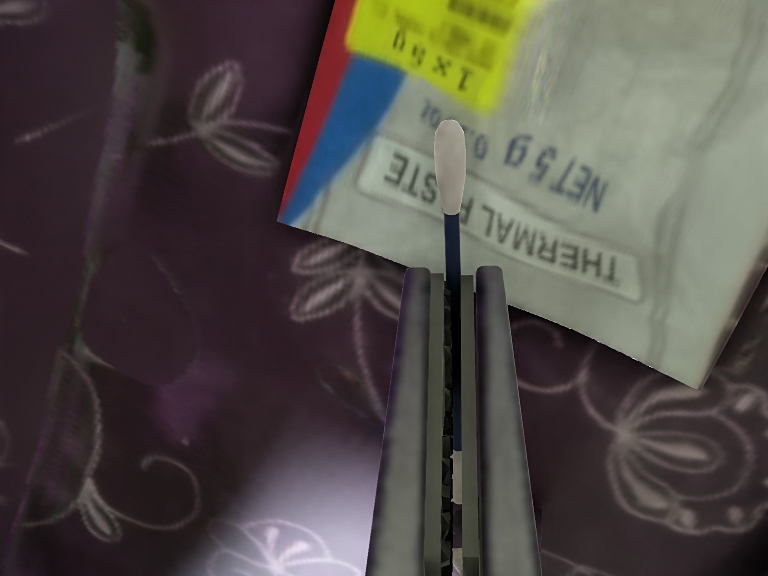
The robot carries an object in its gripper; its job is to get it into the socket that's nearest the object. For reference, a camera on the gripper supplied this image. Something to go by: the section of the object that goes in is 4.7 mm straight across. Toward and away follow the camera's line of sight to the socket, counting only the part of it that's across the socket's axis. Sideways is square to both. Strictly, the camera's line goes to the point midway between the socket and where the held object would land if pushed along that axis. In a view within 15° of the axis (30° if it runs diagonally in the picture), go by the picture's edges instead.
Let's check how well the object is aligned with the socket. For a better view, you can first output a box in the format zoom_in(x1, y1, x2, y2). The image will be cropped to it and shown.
zoom_in(360, 396, 540, 576)
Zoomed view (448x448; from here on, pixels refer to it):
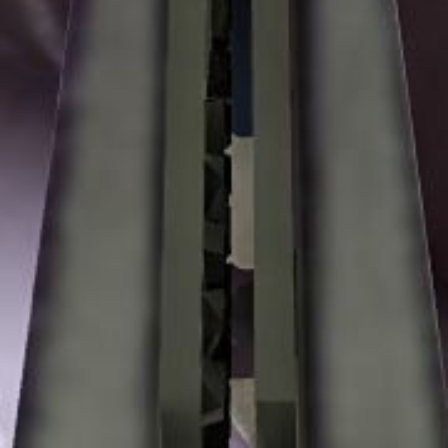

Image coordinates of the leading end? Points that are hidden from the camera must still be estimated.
(247, 261)

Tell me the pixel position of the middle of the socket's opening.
(256, 312)

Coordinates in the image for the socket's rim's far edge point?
(240, 286)

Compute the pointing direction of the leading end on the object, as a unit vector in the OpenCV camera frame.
[0.07, 0.80, 0.59]

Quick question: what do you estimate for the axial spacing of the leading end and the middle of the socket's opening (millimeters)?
2 mm

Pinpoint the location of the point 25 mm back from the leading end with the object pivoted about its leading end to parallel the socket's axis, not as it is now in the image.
(110, 45)

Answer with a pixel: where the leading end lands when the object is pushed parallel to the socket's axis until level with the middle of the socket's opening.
(256, 274)

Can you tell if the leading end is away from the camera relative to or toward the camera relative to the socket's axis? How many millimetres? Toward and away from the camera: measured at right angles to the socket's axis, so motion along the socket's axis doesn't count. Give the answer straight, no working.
away, 3 mm

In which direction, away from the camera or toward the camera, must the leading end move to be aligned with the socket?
toward

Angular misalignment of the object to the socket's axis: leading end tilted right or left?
left

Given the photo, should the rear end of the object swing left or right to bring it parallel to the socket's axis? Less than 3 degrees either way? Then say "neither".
left

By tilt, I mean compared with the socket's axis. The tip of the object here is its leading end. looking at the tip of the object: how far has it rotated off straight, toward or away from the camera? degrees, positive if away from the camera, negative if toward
+10°

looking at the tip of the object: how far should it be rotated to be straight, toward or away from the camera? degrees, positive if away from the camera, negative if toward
-10°
